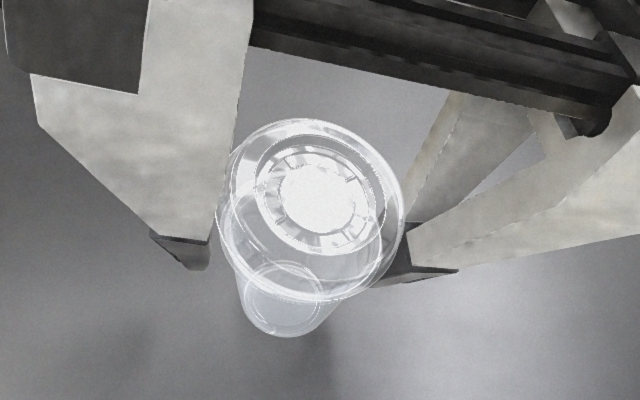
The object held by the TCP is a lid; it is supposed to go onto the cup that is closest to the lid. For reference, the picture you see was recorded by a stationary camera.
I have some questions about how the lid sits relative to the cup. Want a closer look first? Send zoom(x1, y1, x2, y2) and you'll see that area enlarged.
zoom(120, 30, 490, 400)
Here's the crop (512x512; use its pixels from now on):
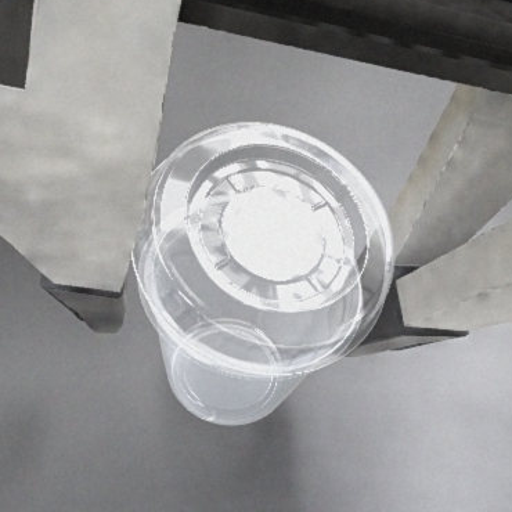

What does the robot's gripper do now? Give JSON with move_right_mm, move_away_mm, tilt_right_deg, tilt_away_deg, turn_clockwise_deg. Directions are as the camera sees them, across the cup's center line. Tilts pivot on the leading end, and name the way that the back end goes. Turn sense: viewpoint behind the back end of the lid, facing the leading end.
{"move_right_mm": -0.3, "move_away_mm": 2.5, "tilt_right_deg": -9, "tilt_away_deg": 9, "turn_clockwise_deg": 0}

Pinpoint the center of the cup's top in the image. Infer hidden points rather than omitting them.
[254, 275]

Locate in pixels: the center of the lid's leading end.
[265, 245]

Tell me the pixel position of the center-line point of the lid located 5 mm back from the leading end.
[273, 231]

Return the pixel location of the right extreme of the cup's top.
[366, 306]

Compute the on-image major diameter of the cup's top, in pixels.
232

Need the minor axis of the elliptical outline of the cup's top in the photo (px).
181

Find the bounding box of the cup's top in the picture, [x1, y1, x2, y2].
[138, 191, 366, 376]

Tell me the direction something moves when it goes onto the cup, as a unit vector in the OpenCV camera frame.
[-0.19, 0.65, 0.74]

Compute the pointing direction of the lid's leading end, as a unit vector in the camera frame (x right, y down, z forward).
[-0.31, 0.48, 0.82]

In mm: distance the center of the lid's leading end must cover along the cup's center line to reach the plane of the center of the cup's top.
11.8 mm

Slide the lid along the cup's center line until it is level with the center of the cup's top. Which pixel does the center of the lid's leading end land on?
[253, 285]

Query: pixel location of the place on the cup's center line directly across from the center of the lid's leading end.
[266, 234]
